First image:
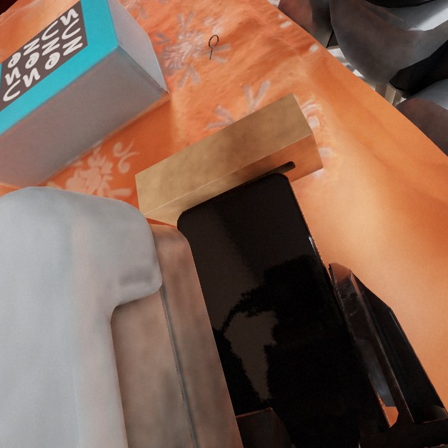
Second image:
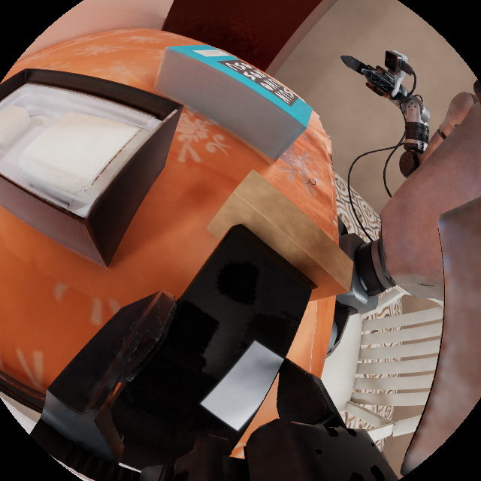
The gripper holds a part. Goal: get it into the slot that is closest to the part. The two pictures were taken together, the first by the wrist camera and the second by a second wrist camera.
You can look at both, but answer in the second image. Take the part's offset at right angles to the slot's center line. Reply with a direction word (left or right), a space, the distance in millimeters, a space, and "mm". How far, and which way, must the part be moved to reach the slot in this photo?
right 2.4 mm
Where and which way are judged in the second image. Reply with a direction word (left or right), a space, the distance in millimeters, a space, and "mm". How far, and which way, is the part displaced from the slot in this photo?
left 2.4 mm
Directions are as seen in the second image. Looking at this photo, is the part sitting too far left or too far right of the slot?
It's sitting too far left.
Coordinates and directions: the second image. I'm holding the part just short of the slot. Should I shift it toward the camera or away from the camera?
I should shift it away from the camera.
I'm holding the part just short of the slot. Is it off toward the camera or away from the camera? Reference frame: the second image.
It's off toward the camera.
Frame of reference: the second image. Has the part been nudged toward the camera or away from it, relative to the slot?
Toward it
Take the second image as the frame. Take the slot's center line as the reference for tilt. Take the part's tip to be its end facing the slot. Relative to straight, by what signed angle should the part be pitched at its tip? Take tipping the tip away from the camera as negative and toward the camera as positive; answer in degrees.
-2.2°
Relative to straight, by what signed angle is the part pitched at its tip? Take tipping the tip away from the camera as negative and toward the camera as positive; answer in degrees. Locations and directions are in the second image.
+2.2°
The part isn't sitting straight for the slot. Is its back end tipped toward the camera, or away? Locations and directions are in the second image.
Away
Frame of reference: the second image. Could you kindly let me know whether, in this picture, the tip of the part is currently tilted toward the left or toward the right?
The tip is tilted toward the right.
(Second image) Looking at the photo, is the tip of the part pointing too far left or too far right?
It's pointing too far right.
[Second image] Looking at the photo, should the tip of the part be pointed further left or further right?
It should be pointed further left.
